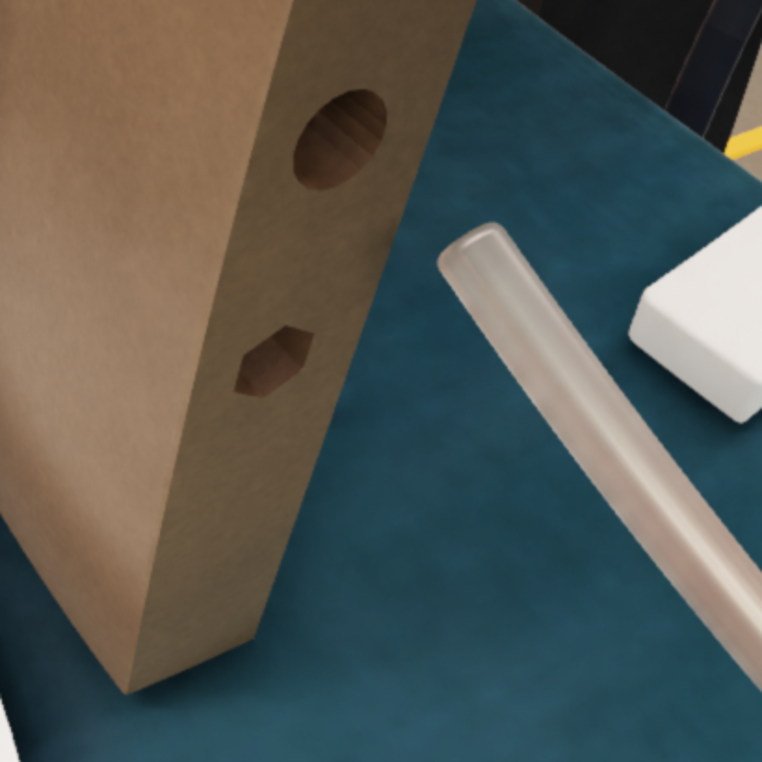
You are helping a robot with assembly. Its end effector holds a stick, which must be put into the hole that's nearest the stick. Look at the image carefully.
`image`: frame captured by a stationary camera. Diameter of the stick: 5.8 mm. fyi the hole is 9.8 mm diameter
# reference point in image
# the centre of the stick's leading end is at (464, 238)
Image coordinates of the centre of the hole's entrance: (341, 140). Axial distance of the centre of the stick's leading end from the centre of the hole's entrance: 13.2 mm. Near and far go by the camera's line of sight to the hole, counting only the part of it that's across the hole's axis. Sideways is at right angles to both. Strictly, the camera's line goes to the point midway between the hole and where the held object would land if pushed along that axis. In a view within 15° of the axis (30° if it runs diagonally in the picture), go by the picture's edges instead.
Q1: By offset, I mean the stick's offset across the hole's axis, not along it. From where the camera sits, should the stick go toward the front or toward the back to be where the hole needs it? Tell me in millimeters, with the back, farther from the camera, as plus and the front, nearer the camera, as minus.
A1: -2.4 mm

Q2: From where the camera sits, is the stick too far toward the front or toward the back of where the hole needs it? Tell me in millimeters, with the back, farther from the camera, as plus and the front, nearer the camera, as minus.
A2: +2.4 mm

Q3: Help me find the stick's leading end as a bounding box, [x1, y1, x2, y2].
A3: [432, 217, 496, 259]

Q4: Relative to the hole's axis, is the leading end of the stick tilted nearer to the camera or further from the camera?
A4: nearer

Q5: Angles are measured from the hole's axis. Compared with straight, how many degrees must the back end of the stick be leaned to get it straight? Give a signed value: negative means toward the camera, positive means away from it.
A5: -19°

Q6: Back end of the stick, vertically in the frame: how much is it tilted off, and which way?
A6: 18°, down

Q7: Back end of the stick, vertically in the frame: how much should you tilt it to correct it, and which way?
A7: 18°, up

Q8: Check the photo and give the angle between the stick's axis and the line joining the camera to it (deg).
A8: 82

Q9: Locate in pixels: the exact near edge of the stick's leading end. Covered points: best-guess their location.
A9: (456, 237)

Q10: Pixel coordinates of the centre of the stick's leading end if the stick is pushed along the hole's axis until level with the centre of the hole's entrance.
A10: (354, 150)
